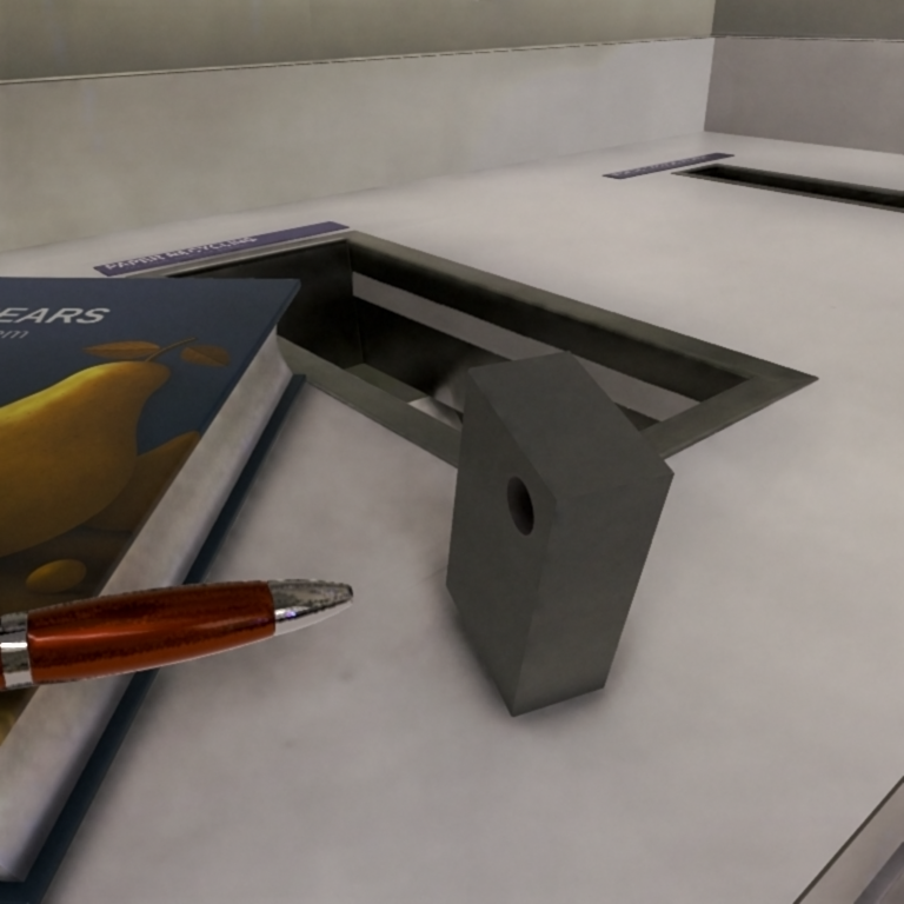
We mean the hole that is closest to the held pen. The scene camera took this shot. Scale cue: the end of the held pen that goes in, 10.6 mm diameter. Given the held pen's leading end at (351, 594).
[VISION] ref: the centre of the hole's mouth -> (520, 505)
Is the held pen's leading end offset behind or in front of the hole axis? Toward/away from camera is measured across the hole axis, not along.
behind
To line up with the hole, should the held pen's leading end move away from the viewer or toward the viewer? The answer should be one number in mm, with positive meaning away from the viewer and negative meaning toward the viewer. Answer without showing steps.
-4.7
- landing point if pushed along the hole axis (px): (522, 550)
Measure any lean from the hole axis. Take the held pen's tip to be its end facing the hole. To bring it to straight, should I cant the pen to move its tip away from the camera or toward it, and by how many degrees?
Tip toward the camera, 3.9°
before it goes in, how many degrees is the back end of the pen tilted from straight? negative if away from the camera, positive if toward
+3.9°
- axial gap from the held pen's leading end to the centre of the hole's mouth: 35.1 mm
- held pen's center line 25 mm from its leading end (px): (212, 617)
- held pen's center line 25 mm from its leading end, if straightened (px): (213, 629)
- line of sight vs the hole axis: 67.2 deg
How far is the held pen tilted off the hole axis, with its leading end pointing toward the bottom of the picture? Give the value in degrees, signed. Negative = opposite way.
+4.8
